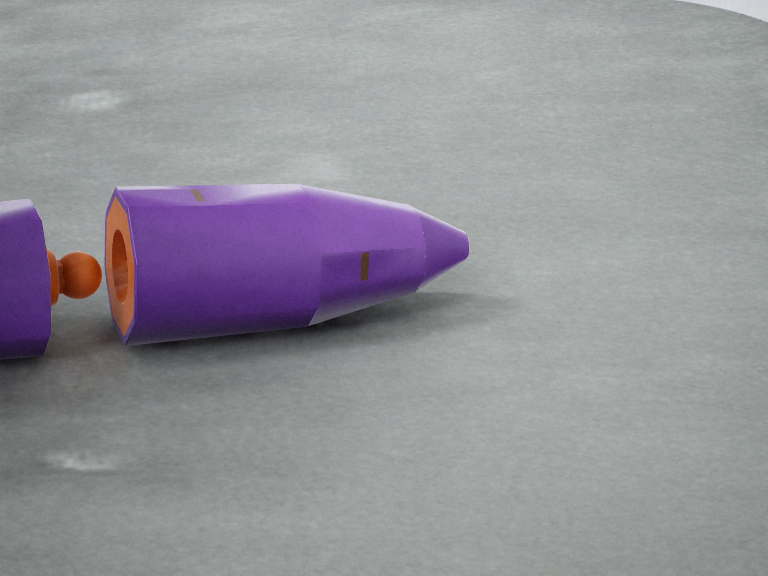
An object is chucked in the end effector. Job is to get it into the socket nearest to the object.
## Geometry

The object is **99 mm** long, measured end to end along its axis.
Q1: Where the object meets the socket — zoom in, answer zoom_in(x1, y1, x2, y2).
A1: zoom_in(0, 200, 170, 370)
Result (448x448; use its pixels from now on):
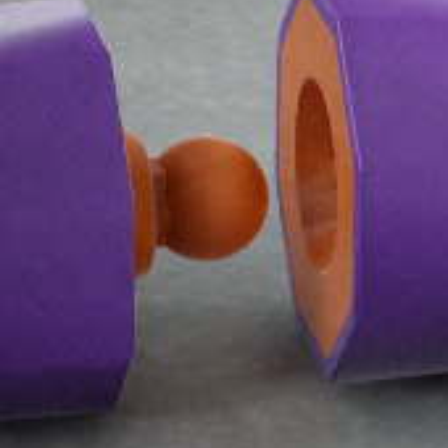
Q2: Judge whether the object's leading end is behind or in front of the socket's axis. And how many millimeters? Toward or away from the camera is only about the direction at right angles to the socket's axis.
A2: behind, 1 mm
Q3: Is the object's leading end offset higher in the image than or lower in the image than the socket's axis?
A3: lower
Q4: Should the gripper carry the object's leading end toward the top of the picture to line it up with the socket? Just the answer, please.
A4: yes
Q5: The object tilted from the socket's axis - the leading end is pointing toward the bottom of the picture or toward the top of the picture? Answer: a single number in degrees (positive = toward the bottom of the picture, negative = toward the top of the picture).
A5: 0
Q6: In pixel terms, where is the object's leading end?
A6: (267, 193)
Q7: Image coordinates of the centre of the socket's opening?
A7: (317, 174)
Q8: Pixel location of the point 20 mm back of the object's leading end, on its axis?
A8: (40, 211)
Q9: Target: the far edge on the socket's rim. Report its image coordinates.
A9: (298, 175)
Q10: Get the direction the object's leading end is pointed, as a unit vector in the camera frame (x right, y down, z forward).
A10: [0.96, -0.08, 0.28]
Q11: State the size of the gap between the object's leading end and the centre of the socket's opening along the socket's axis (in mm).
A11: 4 mm
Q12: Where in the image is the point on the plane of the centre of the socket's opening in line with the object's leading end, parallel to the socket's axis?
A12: (316, 190)
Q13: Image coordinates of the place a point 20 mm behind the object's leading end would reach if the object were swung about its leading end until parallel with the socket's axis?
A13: (40, 210)
